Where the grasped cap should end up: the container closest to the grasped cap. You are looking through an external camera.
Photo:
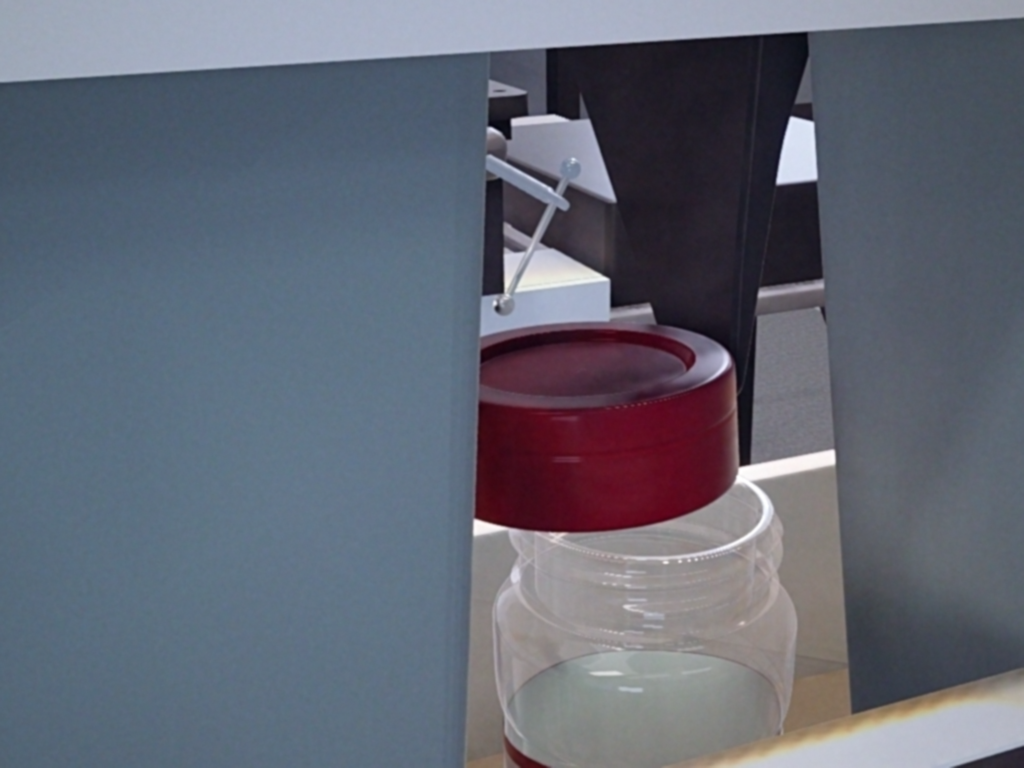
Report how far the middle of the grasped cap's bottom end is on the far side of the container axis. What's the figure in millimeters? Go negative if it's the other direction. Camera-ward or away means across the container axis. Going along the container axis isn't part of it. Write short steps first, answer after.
Leading end at [583, 471], container at [646, 503]
Gap along the axis ≈ 4.1 mm
Pushed straight on, it lands at [583, 497]
Its miss has a component of 5.7 px away from the camera
Scale that way ≈ 2.88 px/mm
Offset = 5.7 / 2.88 = 2.0 mm
Answer: +2.0
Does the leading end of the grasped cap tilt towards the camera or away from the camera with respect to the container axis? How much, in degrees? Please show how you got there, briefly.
Leading end at [583, 471]
10 mm back along its center line: [580, 406]
If it were straight, that would be at [583, 407]
The difference has a component of 0.8 px away from the camera
At about 2.49 px/mm, that's 0.8 / 2.49 = 0.3 mm
Its rear end leans asin(0.3 / 10) = 2° that way, so its leading end points towards the camera
Answer: Towards, 2 degrees
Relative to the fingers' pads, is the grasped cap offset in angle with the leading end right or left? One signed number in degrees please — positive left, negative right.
0
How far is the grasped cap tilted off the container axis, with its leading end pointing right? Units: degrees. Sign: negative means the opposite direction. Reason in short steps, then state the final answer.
Leading end at [583, 471]
10 mm back along its center line: [580, 406]
If it were straight, that would be at [583, 407]
The difference has a component of 2.8 px left
At about 6.99 px/mm, that's 2.8 / 6.99 = 0.4 mm
Its rear end leans asin(0.4 / 10) = 2° that way, so its leading end points right
Answer: +2
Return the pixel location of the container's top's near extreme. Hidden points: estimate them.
[648, 563]
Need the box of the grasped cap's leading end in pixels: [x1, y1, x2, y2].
[430, 420, 738, 534]
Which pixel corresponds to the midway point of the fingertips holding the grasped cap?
[593, 434]
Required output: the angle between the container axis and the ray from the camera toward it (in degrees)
65 degrees
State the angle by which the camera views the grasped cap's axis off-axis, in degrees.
69 degrees
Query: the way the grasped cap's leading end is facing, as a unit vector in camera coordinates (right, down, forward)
[0.06, 0.95, 0.30]
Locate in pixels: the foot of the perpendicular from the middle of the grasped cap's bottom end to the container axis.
[646, 477]
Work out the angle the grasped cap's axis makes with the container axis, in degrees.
3 degrees
